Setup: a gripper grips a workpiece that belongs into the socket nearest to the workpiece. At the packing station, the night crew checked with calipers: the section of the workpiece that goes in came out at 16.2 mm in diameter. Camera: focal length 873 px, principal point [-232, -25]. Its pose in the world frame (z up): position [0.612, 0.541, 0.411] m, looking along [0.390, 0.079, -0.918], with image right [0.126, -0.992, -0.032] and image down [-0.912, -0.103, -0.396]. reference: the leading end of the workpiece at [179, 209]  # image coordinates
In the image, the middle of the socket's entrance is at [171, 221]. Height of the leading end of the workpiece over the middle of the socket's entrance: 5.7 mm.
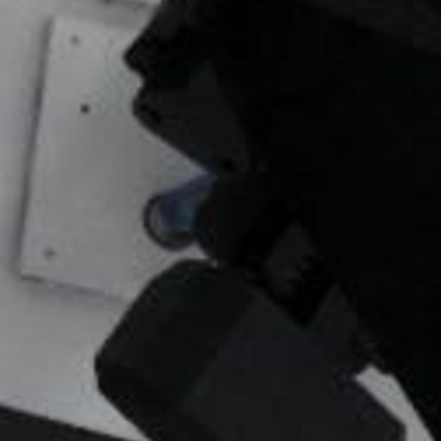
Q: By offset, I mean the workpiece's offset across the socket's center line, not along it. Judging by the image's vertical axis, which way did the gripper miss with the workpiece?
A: Up
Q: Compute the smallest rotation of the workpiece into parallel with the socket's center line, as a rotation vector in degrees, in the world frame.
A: [0, -1, 0]
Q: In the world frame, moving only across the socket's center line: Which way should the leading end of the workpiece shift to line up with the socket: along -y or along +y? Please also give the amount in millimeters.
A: 1 mm +y
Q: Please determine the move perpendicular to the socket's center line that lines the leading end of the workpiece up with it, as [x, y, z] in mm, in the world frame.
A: [-4.2, 1.1, 0.0]
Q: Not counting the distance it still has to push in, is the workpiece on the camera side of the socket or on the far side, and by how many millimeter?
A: On the far side, 3 mm.
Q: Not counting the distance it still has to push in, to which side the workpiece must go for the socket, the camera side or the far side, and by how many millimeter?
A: To the camera side, 3 mm.
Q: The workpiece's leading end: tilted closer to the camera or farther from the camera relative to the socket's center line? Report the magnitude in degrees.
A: Can't tell exactly from this view: somewhere between 19° closer and 29° farther. I'd look again from closer, or from another side.
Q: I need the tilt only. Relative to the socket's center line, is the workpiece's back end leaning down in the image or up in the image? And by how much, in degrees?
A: Hard to tell from this view: somewhere between 36° up and 12° down. A closer look or another angle would help.
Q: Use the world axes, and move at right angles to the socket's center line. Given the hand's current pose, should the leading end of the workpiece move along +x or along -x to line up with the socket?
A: -x
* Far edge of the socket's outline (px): [190, 214]
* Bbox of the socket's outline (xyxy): [148, 199, 193, 244]
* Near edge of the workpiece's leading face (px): [160, 216]
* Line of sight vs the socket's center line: 23°
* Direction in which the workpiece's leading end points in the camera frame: [0.04, 0.41, 0.91]
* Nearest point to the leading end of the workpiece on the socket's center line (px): [176, 219]
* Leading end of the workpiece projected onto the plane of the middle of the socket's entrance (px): [173, 211]
